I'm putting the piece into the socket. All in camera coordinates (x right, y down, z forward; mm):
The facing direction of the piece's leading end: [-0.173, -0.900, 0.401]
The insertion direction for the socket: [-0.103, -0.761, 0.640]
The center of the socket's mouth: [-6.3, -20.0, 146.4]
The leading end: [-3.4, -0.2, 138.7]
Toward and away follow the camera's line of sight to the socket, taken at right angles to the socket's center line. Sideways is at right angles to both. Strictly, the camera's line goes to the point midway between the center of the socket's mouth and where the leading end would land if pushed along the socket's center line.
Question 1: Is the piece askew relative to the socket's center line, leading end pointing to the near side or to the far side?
Near side

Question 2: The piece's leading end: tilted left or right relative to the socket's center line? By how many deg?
Left, 3 deg

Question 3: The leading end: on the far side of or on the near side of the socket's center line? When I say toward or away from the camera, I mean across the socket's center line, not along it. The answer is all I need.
Far side

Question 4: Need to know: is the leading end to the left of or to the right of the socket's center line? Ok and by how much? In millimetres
Right, 0.4 mm
